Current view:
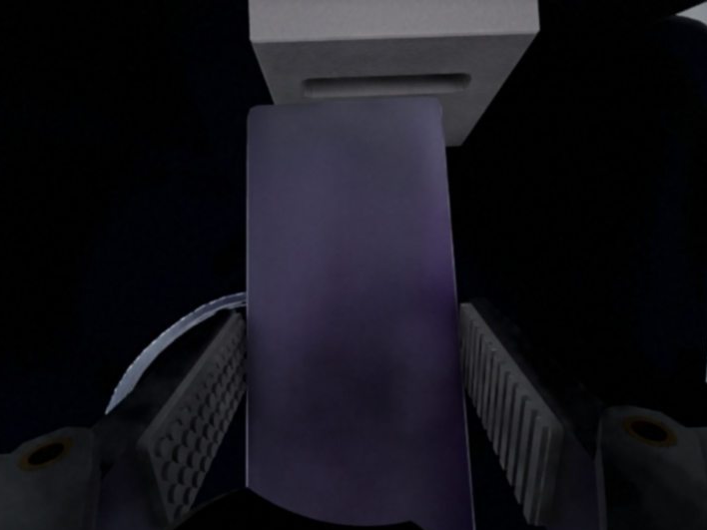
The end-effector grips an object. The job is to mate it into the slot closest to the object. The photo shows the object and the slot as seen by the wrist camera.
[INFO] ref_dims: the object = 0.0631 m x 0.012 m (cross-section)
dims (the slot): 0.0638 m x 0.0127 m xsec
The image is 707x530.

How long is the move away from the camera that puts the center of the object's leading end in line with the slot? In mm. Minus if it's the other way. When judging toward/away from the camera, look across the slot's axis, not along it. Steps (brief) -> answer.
Leading end at (344, 106), slot at (385, 85)
Gap along the axis ≈ 16.0 mm
Pushed straight in, it lands at (342, 59)
Its miss has a component of 29.3 px toward the camera
Scale that way ≈ 1.7 px/mm
Offset = 29.3 / 1.7 = 17.2 mm
=> +17.2

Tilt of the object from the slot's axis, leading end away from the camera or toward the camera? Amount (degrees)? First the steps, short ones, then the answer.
Leading end at (344, 106)
50 mm back along its center line: (350, 254)
If it were straight, that would be at (351, 257)
The difference has a component of 2.3 px toward the camera
At about 0.46 px/mm, that's 2.3 / 0.46 = 5.0 mm
Its rear end leans asin(5.0 / 50) = 6° that way, so its leading end points away from the camera
=> Away, 6°

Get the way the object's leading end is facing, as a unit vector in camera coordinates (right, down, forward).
[-0.04, -0.99, 0.15]

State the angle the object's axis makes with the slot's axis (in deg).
6°
